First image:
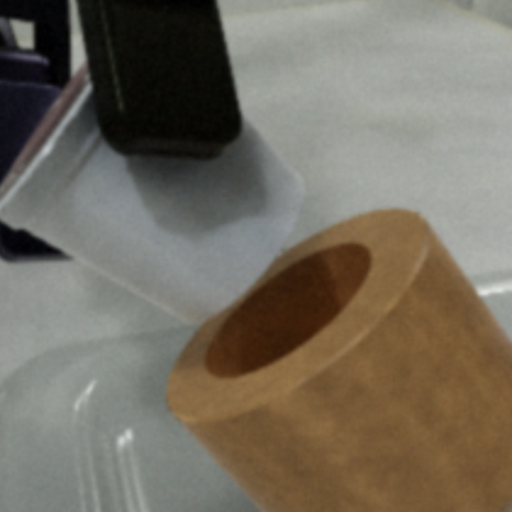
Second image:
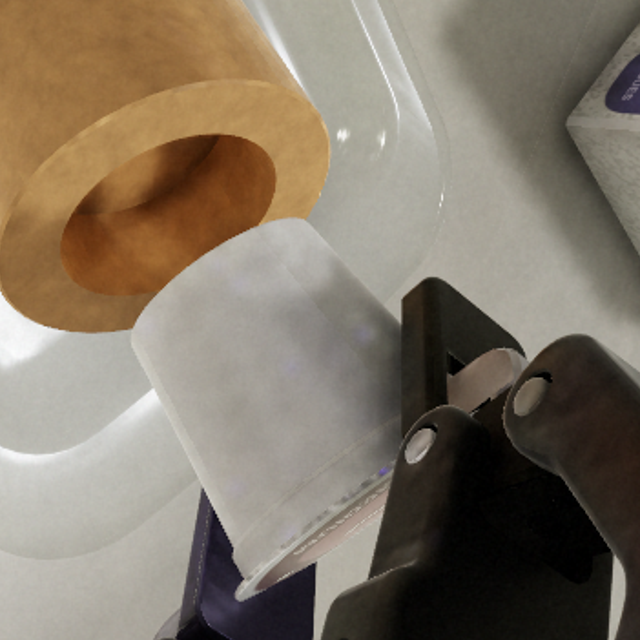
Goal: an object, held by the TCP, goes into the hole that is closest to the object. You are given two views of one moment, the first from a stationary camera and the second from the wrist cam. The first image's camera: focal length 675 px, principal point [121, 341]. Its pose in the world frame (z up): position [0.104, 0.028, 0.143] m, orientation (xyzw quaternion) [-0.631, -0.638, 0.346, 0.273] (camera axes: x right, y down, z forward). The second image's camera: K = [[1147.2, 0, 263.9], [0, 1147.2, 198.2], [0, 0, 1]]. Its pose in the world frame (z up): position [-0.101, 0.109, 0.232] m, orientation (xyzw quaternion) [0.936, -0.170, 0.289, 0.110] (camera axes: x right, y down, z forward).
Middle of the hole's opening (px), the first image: [282, 308]
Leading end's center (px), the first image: [236, 247]
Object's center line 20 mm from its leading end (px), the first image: [160, 187]
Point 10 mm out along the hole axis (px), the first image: [254, 273]
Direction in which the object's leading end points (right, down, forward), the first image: [0.78, 0.53, 0.32]
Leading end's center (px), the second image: [222, 285]
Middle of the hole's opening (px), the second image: [171, 219]
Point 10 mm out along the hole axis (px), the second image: [194, 261]
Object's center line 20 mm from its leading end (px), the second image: [288, 382]
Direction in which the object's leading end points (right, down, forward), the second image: [-0.55, -0.76, 0.35]
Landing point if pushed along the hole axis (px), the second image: [182, 213]
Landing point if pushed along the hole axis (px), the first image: [286, 310]

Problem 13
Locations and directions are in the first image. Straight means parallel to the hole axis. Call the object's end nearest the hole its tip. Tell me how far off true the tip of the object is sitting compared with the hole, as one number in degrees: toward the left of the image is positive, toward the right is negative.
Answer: -11°

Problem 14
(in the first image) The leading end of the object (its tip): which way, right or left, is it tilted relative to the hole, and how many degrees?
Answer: Right, 11°

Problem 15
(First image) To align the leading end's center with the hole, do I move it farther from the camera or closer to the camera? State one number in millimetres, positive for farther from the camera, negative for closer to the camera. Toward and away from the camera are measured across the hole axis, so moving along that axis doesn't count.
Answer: +2

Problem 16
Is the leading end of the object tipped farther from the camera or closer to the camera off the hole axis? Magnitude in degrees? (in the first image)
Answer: 8° farther

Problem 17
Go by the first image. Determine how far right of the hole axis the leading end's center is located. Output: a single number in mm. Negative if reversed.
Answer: +1

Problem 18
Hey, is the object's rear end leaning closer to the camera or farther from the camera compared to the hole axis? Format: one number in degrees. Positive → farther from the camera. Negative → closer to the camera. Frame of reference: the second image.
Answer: +12

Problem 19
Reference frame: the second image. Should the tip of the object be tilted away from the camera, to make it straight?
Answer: Yes
